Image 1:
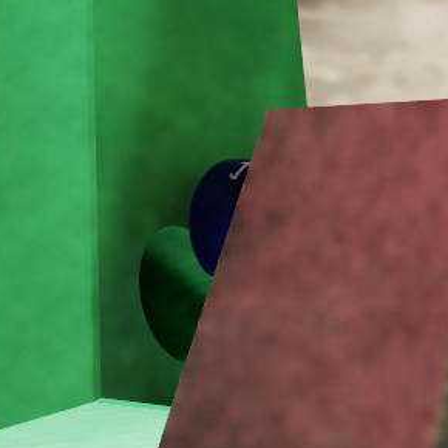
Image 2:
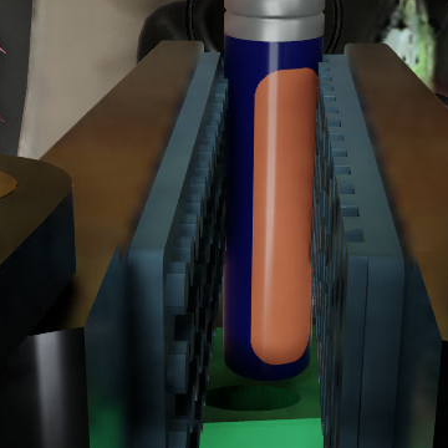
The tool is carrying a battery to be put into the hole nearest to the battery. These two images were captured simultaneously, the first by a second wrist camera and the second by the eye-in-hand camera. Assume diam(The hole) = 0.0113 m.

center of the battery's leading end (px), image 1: (224, 219)
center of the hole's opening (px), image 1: (183, 293)
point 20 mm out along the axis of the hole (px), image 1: (374, 231)
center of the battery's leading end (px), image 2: (266, 362)
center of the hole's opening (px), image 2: (249, 397)
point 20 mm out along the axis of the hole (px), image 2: (249, 218)
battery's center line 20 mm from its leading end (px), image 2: (270, 201)
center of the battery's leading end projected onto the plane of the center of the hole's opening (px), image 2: (266, 383)
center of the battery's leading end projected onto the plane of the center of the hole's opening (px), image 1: (203, 227)

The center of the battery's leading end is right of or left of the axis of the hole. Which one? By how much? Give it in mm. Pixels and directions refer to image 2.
1.9 mm right

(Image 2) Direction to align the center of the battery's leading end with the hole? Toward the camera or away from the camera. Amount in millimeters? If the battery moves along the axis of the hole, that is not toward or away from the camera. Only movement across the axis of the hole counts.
6.6 mm toward

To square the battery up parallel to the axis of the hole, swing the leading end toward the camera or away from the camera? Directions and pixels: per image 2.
toward

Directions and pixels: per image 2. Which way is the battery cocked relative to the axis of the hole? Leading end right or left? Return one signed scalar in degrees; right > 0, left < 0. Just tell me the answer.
-1

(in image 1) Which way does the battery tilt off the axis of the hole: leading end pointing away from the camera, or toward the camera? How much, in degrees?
7° away

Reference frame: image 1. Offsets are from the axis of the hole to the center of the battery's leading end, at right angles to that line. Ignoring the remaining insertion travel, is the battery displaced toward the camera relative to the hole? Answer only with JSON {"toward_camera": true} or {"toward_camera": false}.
{"toward_camera": false}
